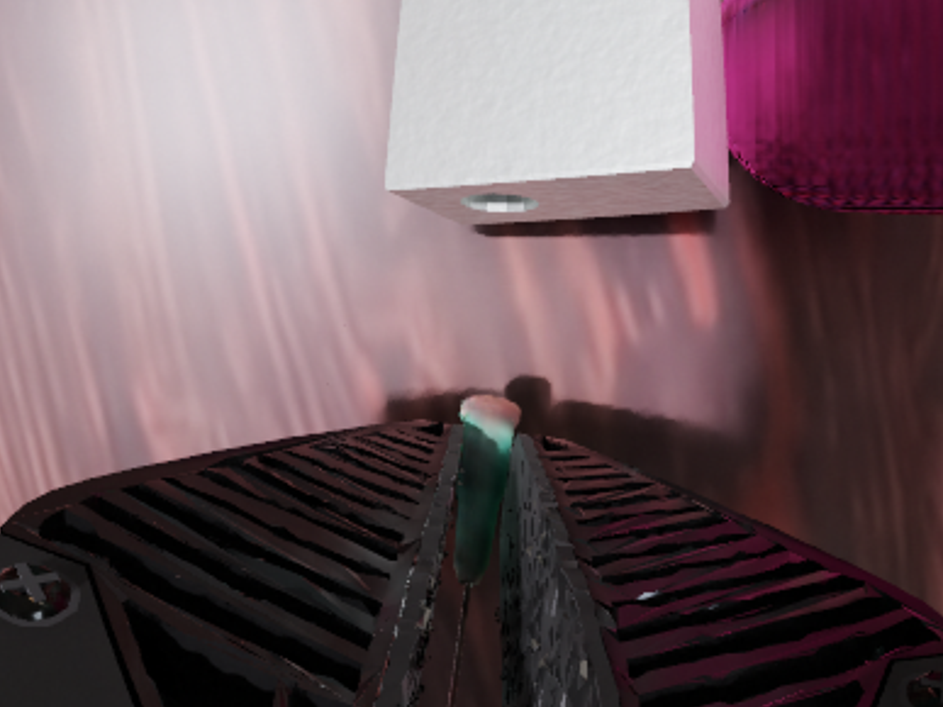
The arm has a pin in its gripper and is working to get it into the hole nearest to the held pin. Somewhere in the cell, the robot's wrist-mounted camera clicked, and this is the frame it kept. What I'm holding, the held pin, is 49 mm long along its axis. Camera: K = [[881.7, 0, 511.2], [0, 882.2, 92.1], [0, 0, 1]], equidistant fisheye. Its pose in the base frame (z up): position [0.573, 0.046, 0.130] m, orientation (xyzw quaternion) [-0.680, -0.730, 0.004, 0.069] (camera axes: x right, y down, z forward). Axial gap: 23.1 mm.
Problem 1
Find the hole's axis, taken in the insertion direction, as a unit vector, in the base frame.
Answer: [-0.97, 0.00, -0.25]
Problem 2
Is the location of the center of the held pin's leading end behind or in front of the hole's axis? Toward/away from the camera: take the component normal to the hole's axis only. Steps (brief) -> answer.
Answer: Leading end at [490, 409], hole at [499, 203]
Gap along the axis ≈ 23.1 mm
Pushed straight in, it lands at [499, 213]
Its miss has a component of 10.4 px away from the viewer
Scale that way ≈ 1.93 px/mm
Offset = 10.4 / 1.93 = 5.4 mm
Answer: behind
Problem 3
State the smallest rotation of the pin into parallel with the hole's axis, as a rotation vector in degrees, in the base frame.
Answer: [-2, 26, 6]
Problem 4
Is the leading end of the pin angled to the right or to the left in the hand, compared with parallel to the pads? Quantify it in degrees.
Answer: 0°
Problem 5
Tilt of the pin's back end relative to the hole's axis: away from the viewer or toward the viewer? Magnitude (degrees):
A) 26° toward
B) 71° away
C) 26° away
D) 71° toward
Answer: A
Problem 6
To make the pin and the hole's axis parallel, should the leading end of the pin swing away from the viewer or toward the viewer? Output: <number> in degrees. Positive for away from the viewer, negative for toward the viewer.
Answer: -26
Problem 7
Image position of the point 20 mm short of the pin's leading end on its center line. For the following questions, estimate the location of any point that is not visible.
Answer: [469, 574]
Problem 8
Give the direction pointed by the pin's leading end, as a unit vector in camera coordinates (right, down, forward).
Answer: [0.10, -0.68, 0.73]
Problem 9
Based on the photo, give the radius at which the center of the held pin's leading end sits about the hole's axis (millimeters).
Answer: 5.4 mm
